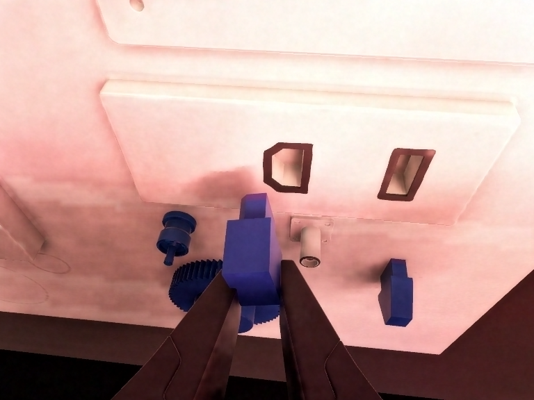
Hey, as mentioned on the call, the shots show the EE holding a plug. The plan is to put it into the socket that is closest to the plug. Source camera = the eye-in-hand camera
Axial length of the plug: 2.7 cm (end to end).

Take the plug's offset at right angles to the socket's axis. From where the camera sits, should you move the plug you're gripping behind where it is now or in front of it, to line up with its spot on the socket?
In front
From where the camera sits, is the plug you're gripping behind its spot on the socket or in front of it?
Behind
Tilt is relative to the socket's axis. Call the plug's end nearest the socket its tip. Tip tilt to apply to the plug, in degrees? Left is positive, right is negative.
-4°
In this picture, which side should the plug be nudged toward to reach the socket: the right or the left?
It should be nudged toward the right.
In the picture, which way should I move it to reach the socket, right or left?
right
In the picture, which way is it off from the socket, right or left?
left
